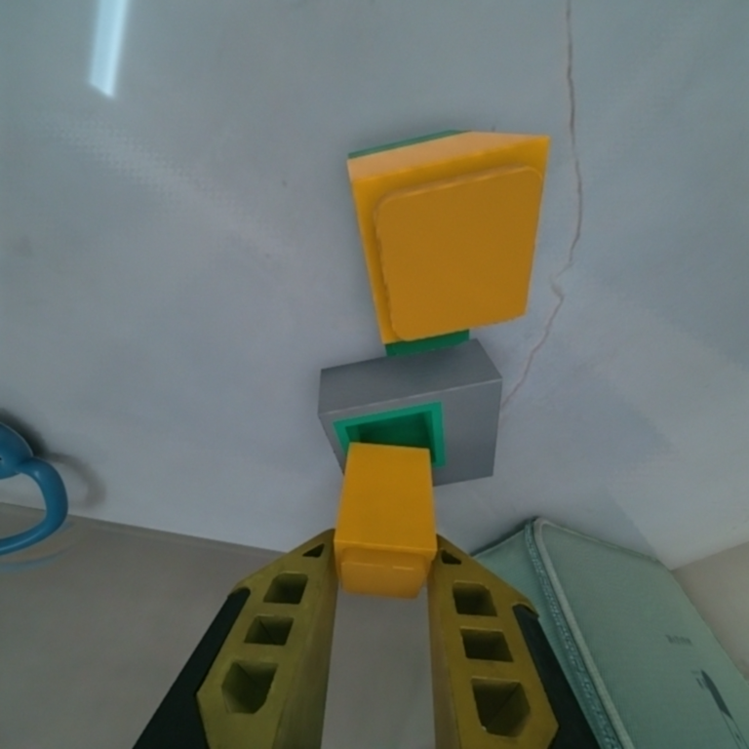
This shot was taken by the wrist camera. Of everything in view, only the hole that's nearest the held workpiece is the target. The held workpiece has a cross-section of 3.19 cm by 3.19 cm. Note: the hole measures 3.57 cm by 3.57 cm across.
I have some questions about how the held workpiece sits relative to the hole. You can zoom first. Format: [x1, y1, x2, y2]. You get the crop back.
[230, 400, 500, 670]
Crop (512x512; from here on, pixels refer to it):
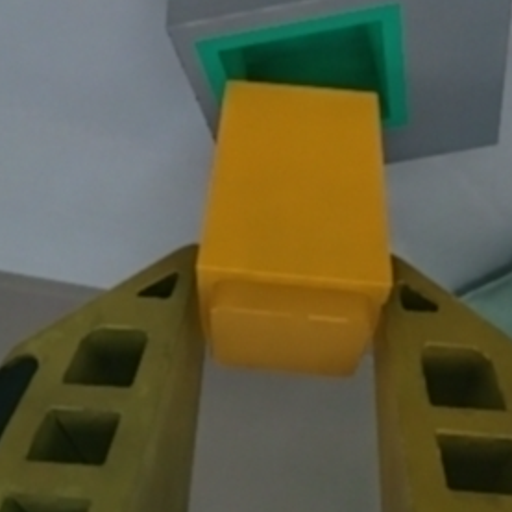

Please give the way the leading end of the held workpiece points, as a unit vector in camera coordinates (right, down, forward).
[0.07, -0.62, 0.78]

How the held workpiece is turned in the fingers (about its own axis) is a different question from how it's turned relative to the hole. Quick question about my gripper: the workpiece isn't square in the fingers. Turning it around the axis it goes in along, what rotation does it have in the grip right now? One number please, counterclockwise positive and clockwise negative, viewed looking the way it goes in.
-5°

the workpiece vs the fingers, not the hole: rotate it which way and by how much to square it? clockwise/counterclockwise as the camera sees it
counterclockwise, 5°

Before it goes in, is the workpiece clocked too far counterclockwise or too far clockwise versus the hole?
clockwise

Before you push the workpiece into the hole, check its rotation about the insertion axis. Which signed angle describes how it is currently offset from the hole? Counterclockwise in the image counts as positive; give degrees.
-13°

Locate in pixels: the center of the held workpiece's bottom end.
(296, 130)

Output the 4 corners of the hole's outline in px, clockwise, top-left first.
(216, 50), (381, 19), (391, 118), (250, 144)

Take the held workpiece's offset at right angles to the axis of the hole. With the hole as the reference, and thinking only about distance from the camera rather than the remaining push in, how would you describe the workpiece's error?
Further from the camera than the target

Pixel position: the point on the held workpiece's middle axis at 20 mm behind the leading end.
(292, 215)

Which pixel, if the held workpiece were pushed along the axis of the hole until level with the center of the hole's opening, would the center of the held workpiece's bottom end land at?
(293, 106)

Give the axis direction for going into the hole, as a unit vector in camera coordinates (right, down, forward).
[-0.09, -0.62, 0.78]

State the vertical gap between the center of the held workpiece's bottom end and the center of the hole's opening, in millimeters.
6.8

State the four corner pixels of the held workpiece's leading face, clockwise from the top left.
(227, 79), (377, 92), (357, 175), (227, 163)

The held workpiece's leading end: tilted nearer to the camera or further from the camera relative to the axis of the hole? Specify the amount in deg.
1 degree further
